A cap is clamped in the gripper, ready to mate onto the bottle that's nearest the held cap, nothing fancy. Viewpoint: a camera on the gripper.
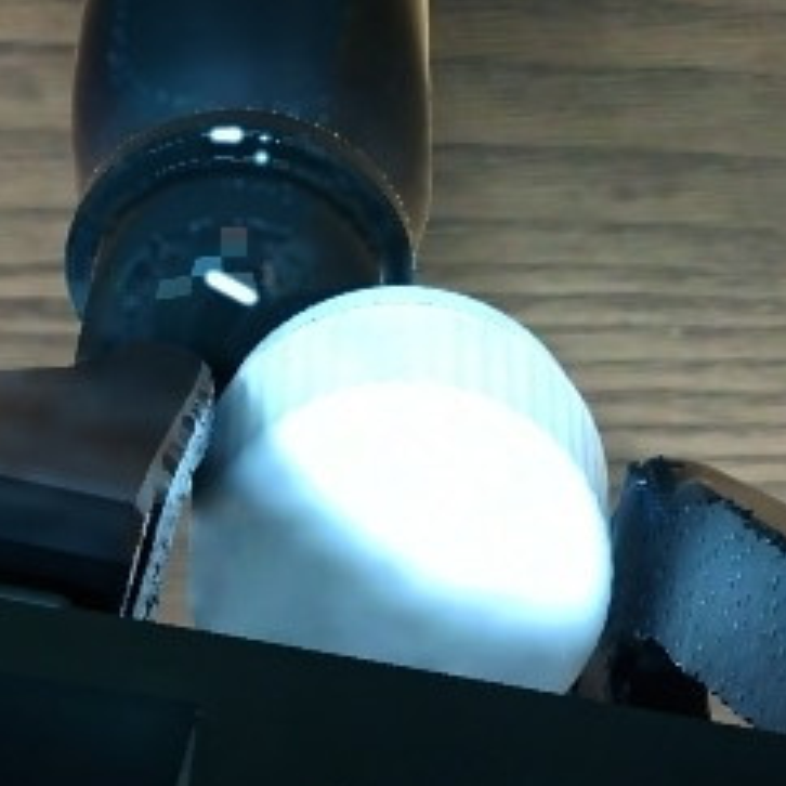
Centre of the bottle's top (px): [228, 382]
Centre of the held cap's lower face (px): [400, 459]
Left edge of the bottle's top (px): [71, 374]
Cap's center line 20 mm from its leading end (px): [401, 581]
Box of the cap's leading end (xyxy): [211, 283, 587, 626]
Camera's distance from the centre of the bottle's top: 17.9 cm
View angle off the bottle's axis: 37°
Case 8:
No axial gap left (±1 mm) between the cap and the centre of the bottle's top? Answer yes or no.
No
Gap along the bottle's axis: 7.9 mm
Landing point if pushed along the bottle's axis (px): [401, 397]
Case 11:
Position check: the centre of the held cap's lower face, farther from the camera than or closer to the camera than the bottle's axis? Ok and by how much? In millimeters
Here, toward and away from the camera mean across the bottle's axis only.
Farther, 0.7 mm
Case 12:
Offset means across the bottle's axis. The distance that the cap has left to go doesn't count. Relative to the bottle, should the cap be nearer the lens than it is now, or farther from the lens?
Nearer
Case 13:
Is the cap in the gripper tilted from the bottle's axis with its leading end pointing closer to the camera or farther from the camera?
Farther
